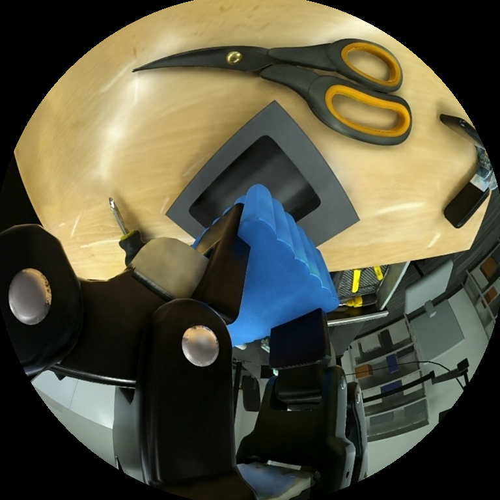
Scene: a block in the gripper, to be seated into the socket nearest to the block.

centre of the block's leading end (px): (242, 261)
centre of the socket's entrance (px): (251, 206)
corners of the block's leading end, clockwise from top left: (171, 264), (259, 179), (324, 255), (233, 306)
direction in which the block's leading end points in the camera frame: [0.06, -0.61, 0.79]
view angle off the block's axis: 42°
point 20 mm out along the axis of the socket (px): (247, 224)
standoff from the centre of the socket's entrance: 30.3 mm
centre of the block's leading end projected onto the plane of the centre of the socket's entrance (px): (248, 226)
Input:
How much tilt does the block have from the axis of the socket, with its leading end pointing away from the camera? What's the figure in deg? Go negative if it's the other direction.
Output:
2
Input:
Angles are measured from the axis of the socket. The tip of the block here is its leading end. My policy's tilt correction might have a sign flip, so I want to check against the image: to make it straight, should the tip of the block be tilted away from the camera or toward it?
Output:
The tip should be tilted toward the camera.
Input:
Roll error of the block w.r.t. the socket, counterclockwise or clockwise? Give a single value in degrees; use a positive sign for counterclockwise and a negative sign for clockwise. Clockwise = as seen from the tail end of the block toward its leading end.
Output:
0
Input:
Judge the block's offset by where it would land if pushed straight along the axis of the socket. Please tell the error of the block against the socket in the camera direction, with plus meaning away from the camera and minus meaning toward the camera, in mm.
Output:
+13.7 mm
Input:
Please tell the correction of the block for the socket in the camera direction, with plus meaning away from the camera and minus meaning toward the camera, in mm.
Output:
-13.7 mm
